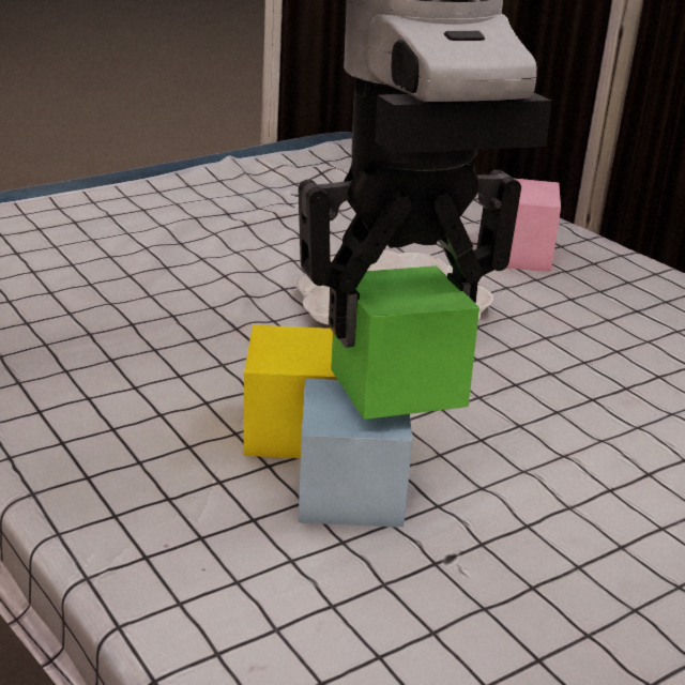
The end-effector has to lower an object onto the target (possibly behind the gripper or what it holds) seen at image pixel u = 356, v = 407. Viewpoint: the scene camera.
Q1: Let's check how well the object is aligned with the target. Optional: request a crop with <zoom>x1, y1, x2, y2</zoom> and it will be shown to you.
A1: <zoom>250, 160, 570, 480</zoom>
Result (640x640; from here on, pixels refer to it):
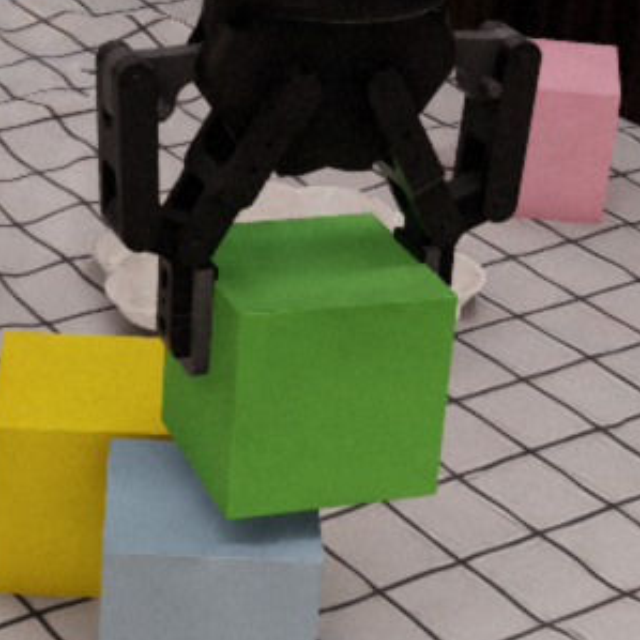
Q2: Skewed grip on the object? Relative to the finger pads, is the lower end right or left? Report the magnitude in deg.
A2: 0°
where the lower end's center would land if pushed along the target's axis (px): (292, 479)
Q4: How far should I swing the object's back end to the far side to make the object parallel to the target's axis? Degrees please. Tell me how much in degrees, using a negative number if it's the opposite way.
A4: -3
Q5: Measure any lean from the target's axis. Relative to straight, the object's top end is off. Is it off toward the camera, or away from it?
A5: away
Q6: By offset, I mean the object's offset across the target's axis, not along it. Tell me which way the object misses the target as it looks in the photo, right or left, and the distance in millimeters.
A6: Right, 25.9 millimeters
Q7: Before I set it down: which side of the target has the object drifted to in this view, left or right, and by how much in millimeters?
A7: Right, 25.9 millimeters
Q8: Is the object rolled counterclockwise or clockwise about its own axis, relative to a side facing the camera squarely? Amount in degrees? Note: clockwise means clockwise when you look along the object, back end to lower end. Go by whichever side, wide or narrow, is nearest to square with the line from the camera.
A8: 23° counterclockwise
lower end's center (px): (294, 457)
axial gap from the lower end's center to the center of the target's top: 8.6 mm
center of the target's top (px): (212, 496)
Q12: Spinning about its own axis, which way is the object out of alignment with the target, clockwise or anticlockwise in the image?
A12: It's out anticlockwise.
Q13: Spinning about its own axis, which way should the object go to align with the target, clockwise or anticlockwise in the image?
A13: It should go clockwise.
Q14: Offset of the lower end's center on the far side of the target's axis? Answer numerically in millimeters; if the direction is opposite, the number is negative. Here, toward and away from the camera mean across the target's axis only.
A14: 13.9
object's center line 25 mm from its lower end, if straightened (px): (300, 391)
